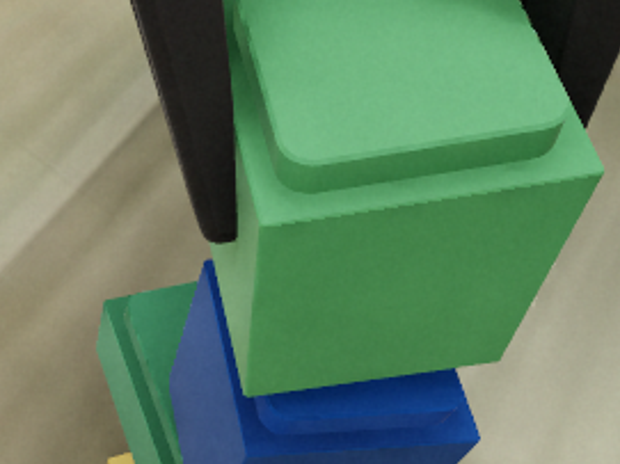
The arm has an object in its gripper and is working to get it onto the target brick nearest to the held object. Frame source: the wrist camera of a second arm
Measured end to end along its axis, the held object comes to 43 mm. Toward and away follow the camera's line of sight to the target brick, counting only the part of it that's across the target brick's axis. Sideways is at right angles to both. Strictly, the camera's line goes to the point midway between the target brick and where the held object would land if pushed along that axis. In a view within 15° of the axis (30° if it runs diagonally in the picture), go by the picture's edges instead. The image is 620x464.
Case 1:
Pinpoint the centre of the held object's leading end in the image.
(338, 277)
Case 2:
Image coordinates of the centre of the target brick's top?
(345, 327)
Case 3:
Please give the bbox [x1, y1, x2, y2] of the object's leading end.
[199, 167, 500, 400]
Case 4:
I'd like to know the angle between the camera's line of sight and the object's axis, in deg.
33
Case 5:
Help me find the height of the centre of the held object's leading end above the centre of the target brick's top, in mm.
5.1
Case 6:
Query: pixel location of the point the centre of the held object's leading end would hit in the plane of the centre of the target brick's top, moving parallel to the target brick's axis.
(328, 298)
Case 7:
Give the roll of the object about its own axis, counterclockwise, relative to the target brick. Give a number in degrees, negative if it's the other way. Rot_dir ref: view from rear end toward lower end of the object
0
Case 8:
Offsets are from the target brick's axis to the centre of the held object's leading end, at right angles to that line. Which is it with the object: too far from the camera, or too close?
Too far from the camera, 3.1 mm.
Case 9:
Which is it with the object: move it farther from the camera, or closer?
Move it closer to the camera, 3.1 mm.
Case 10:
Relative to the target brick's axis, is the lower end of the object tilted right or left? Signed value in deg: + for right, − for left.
7
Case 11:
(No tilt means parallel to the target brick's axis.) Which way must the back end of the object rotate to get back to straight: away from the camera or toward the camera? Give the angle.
Away from the camera, 6°
